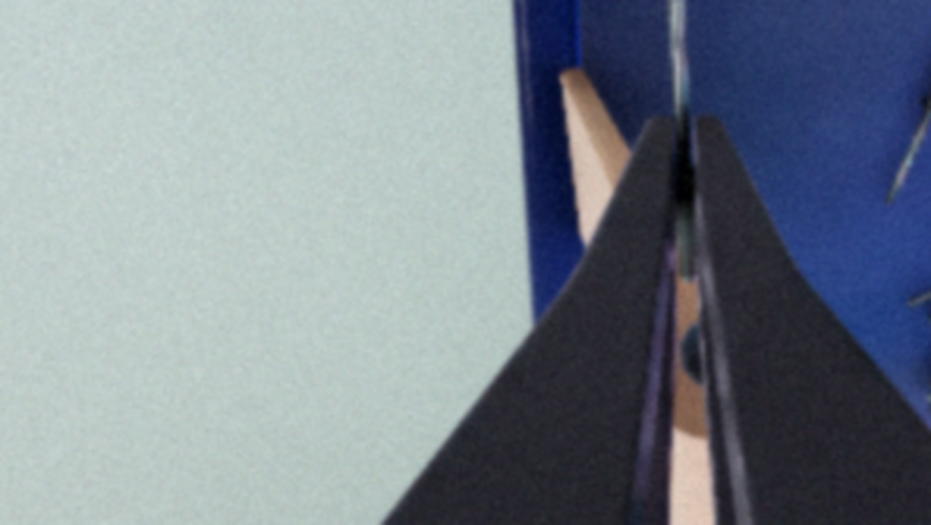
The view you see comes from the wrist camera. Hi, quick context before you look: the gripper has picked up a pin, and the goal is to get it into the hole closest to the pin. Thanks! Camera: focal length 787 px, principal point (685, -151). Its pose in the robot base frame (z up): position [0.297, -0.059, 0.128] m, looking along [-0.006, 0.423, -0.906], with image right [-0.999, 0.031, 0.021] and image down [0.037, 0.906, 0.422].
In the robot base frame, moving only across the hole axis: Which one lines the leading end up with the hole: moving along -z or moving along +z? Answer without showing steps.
+z
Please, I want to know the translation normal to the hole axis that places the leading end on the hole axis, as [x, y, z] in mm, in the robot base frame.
[-3.1, 0.0, 3.7]
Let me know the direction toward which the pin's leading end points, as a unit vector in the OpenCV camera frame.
[0.04, 0.91, 0.42]
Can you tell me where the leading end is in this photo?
(690, 276)
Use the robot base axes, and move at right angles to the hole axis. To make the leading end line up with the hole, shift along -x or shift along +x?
-x
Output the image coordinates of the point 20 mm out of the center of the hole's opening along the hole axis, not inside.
(712, 256)
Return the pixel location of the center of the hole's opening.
(715, 351)
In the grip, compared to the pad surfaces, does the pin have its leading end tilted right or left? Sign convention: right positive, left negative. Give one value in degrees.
1
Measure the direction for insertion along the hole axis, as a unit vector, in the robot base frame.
[0.00, 1.00, 0.00]
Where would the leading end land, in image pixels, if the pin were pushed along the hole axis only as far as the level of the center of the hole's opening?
(692, 327)
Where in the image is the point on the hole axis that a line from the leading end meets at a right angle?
(713, 300)
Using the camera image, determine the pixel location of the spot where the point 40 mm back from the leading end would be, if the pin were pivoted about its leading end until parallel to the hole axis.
(680, 53)
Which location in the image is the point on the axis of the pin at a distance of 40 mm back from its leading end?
(678, 51)
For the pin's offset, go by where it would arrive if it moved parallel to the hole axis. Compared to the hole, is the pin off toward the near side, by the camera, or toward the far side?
Toward the far side, 4 mm.
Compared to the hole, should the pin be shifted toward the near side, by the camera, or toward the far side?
Toward the near side, 4 mm.
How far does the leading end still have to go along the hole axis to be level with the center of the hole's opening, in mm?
11 mm
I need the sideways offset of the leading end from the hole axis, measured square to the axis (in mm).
5 mm
